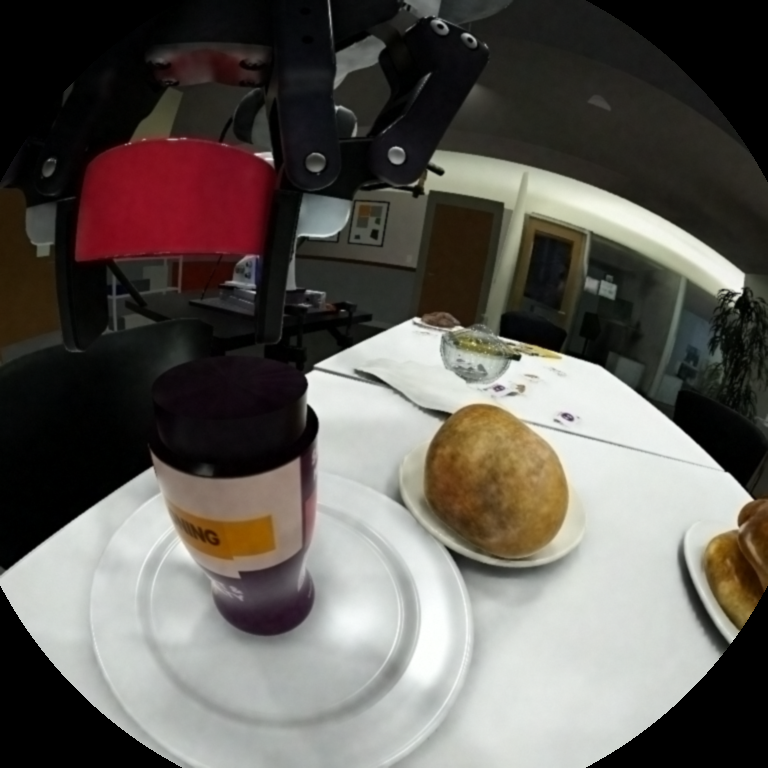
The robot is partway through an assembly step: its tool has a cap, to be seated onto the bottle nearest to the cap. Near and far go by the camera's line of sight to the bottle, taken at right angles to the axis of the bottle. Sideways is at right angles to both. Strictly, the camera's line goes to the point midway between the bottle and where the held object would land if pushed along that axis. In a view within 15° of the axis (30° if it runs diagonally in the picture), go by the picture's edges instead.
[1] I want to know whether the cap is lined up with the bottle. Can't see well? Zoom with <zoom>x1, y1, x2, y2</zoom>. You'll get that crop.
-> <zoom>0, 110, 380, 490</zoom>
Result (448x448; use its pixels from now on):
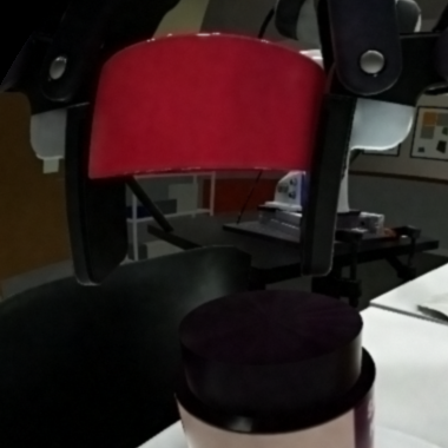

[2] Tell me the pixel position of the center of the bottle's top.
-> [270, 318]

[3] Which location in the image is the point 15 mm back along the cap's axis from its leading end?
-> [209, 100]

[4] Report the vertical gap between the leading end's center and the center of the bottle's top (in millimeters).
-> 31.6

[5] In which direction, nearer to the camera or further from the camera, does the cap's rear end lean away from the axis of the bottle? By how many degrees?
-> 0.4° nearer

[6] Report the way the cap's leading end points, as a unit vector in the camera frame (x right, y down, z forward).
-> [-0.16, 0.92, 0.36]

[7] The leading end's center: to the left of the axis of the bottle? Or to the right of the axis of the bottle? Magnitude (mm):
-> 15.9 mm left

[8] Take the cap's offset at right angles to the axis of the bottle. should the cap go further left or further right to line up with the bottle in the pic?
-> further right

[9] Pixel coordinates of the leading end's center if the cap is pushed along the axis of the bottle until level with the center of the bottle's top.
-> [202, 312]

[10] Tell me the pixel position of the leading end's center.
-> [200, 170]

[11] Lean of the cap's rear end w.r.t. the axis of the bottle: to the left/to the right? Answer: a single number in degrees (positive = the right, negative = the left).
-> 0.0
